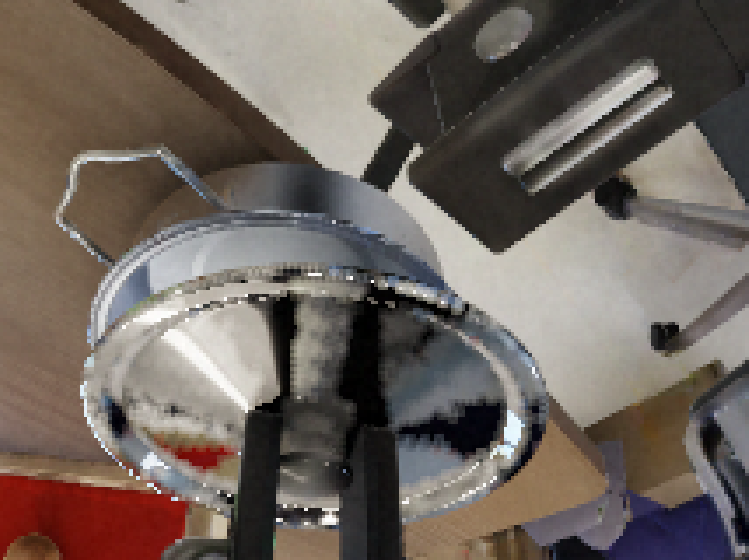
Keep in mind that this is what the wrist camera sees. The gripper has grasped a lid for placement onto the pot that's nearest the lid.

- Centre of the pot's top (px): (277, 366)
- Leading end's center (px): (313, 425)
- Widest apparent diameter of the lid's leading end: 401 px
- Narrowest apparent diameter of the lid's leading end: 224 px
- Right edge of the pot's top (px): (466, 382)
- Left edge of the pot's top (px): (91, 354)
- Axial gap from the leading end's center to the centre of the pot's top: 2.68 cm
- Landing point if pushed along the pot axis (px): (318, 332)
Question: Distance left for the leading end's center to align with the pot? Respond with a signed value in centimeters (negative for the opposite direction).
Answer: +0.95
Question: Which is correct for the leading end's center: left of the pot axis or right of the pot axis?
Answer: Right
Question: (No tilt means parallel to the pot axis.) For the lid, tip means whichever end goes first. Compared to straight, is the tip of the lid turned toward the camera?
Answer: Yes
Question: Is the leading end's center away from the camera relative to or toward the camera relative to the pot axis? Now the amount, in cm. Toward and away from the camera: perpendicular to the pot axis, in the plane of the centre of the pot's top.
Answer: Toward, 1.44 cm
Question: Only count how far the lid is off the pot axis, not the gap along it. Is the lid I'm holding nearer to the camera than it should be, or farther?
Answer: It's nearer than it should be.
